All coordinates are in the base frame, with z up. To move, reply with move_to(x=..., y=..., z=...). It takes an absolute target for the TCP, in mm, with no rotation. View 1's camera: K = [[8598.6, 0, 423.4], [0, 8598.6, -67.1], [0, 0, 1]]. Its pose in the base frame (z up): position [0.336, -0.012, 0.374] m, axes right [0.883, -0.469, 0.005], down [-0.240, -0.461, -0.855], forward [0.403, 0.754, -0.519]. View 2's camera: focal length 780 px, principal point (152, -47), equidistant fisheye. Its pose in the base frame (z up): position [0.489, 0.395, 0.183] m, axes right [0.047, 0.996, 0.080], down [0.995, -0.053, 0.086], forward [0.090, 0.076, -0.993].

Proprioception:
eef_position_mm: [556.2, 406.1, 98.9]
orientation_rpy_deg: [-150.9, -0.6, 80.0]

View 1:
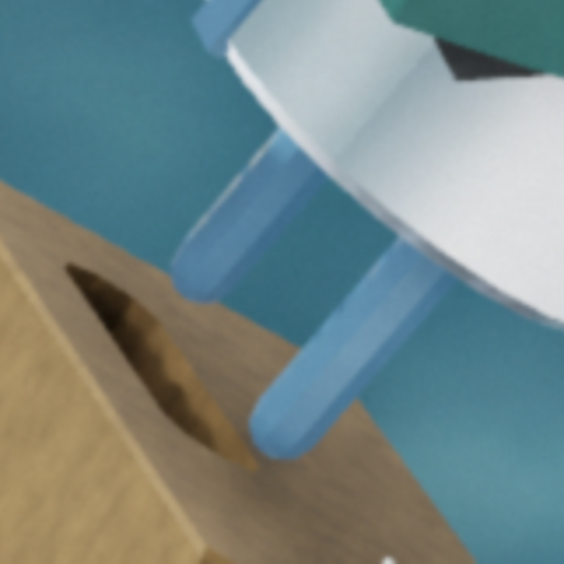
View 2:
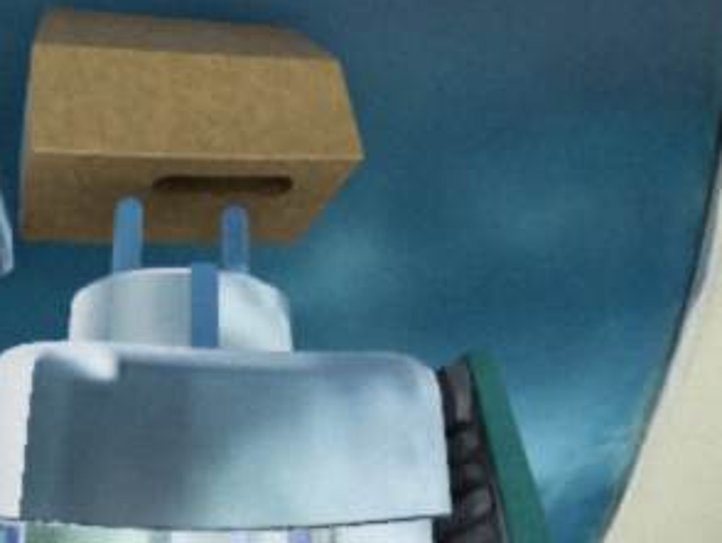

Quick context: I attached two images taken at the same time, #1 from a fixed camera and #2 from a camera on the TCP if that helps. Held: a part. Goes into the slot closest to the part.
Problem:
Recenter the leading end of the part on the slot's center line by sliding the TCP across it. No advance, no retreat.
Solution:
move_to(x=558.0, y=414.0, z=97.6)
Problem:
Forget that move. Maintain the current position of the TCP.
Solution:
move_to(x=556.2, y=406.1, z=98.9)
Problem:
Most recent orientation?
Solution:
[-150.9, -0.6, 80.0]
